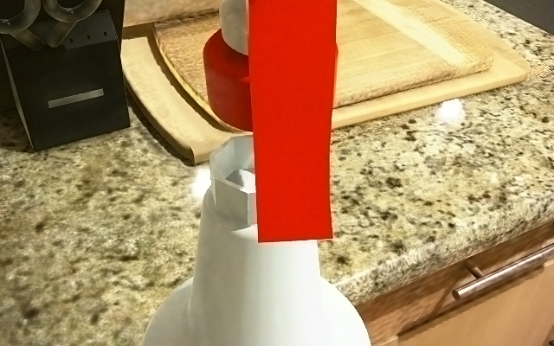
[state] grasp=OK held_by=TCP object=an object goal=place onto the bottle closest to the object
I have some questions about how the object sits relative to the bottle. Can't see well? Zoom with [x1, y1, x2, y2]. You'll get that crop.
[130, 0, 460, 330]
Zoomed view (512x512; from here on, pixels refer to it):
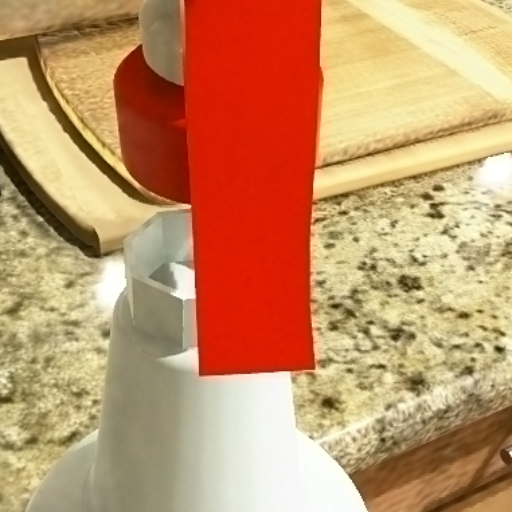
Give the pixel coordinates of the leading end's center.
[220, 145]
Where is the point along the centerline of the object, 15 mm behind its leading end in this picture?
[218, 65]
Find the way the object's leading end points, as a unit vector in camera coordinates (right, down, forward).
[0.01, 0.73, 0.68]
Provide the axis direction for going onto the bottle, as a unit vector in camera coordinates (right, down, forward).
[-0.03, 0.78, 0.63]
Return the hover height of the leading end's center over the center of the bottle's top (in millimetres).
19.7 mm
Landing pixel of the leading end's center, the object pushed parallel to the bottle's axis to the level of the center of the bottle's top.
[217, 239]
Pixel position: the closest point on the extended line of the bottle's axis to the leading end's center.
[199, 154]
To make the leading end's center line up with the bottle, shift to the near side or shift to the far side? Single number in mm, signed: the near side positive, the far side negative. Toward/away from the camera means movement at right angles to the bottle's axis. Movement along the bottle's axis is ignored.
3.2
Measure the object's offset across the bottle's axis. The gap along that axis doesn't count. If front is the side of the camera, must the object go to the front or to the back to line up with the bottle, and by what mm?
To the front, 3.2 mm.
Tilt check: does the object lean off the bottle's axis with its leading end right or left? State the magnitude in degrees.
Right, 2 degrees
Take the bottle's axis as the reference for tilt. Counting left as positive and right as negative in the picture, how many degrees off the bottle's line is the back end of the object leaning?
2°
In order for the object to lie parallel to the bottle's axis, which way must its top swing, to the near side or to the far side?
Far side
